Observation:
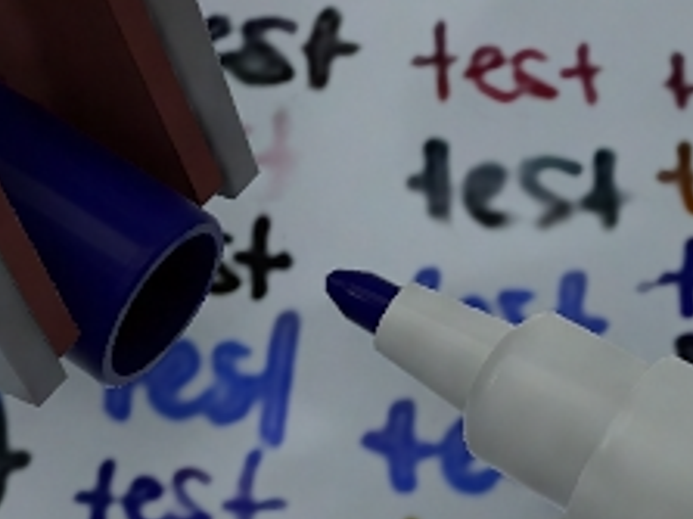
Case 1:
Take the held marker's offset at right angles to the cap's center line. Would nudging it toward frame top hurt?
Yes
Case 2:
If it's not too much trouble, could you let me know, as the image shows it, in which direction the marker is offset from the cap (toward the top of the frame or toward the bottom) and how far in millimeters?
Toward the top of the frame, 9 mm
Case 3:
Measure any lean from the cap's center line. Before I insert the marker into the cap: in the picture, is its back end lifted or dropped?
Lifted
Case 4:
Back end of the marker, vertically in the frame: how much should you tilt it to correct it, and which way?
3°, down
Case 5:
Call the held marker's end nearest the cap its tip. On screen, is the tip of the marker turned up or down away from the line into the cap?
down
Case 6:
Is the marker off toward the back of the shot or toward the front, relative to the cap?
Toward the back
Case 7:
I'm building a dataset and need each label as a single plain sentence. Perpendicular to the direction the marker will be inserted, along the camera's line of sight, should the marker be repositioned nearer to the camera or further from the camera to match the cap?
It should be repositioned nearer to the camera.
